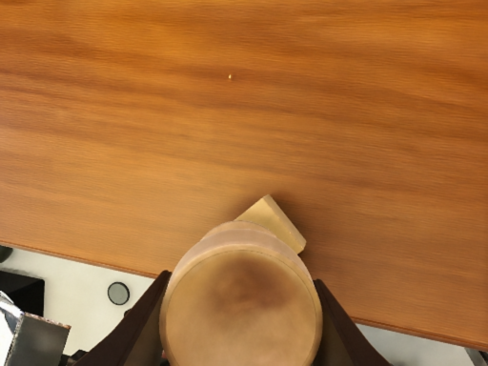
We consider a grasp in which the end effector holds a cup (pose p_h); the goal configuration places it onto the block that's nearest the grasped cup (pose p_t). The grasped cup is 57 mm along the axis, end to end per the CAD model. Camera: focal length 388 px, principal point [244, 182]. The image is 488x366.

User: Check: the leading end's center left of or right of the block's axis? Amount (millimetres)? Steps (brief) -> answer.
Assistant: Leading end at [240, 267], block at [257, 243]
Gap along the axis ≈ 7.2 mm
Pushed straight on, it lands at [244, 263]
Its miss has a component of 13.4 px left
Scale that way ≈ 2.21 px/mm
Offset = 13.4 / 2.21 = 6.1 mm
Answer: 6.1 mm left
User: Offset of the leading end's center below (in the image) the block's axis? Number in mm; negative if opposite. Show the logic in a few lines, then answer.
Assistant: Leading end at [240, 267], block at [257, 243]
Gap along the axis ≈ 7.2 mm
Pushed straight on, it lands at [244, 263]
Its miss has a component of 20.9 px down in the image
Scale that way ≈ 2.22 px/mm
Offset = 20.9 / 2.22 = 9.4 mm
Answer: +9.4
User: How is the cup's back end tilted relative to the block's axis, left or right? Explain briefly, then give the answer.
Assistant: Leading end at [240, 267]
50 mm back along its center line: [241, 315]
If it were straight, that would be at [198, 316]
The difference has a component of 41.5 px right
At about 3.19 px/mm, that's 41.5 / 3.19 = 13.0 mm
Its back end leans asin(13.0 / 50) = 15° that way, so its leading end points left
Answer: right
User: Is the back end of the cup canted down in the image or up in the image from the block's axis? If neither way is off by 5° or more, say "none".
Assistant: none
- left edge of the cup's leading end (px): [191, 267]
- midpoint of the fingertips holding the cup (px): [238, 280]
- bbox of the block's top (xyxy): [213, 196, 304, 288]
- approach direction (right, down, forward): [0.25, -0.08, 0.97]
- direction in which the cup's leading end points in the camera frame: [-0.02, -0.07, 1.00]
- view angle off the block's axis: 18°
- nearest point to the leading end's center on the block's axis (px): [254, 247]
